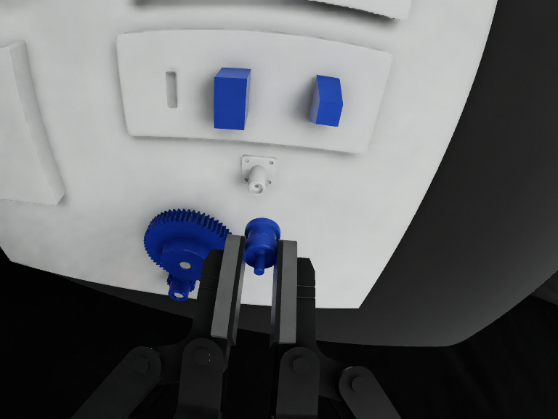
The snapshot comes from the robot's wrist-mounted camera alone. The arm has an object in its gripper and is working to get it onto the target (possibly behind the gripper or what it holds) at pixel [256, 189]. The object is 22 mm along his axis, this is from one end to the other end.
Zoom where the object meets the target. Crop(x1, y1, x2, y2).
crop(170, 130, 330, 290)
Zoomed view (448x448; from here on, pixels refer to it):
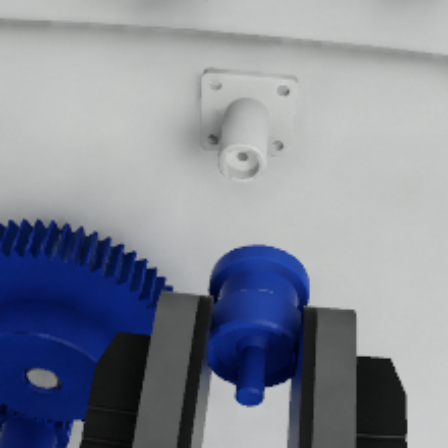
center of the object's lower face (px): (260, 281)
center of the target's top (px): (241, 164)
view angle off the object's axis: 41 deg
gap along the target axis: 27 mm
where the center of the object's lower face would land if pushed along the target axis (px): (267, 167)
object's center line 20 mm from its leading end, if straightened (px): (253, 392)

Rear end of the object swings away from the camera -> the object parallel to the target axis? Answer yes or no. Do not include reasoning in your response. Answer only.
yes

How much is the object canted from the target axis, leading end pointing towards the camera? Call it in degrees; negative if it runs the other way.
-5

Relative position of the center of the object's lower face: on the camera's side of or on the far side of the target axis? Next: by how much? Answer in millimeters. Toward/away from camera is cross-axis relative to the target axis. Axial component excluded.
0 mm
